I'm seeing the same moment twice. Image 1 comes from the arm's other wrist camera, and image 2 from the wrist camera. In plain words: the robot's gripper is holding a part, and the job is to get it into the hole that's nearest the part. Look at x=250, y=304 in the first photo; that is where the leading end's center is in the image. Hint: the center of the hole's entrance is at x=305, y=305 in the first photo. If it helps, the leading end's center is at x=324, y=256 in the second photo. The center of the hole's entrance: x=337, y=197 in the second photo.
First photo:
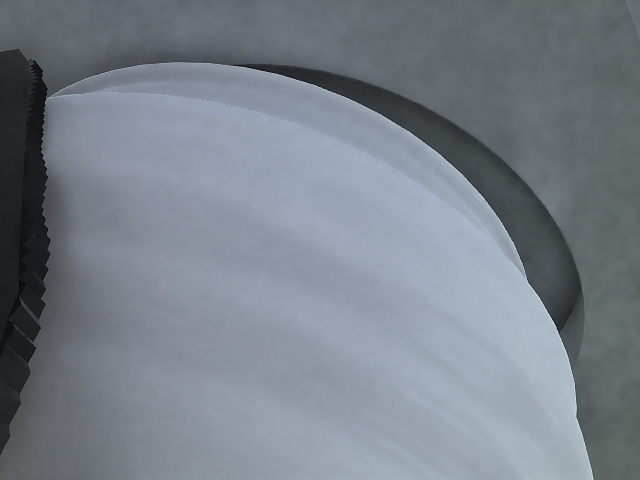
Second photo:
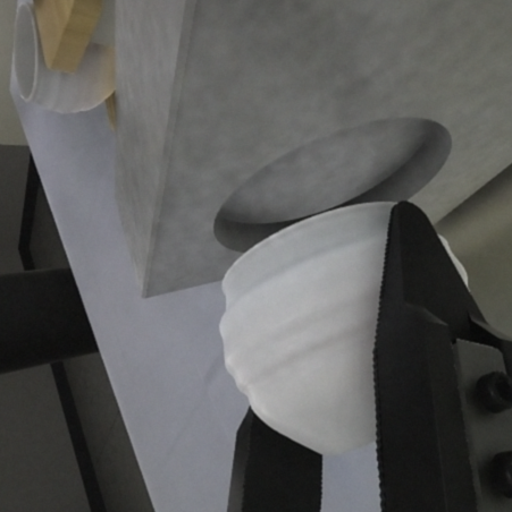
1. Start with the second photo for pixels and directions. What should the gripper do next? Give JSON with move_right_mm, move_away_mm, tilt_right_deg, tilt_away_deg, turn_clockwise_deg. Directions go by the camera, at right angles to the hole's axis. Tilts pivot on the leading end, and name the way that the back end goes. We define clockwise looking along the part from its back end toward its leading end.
{"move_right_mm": 9.0, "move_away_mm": -6.6, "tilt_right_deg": 1, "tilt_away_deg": 4, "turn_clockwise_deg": 0}
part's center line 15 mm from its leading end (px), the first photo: x=201, y=434
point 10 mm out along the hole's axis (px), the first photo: x=279, y=369
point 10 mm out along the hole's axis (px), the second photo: x=352, y=232
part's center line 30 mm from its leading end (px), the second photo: x=366, y=366
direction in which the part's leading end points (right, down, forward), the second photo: [-0.36, -0.86, 0.36]
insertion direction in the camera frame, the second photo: [-0.38, -0.88, 0.28]
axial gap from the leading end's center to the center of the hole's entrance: 11.1 mm
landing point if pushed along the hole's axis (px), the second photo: x=309, y=219
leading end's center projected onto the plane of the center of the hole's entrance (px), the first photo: x=285, y=233
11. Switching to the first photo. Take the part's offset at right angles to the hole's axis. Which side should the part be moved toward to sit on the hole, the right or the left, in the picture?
right
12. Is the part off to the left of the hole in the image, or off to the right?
It's off to the left.
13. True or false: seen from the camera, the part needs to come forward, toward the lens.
False
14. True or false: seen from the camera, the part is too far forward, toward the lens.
True
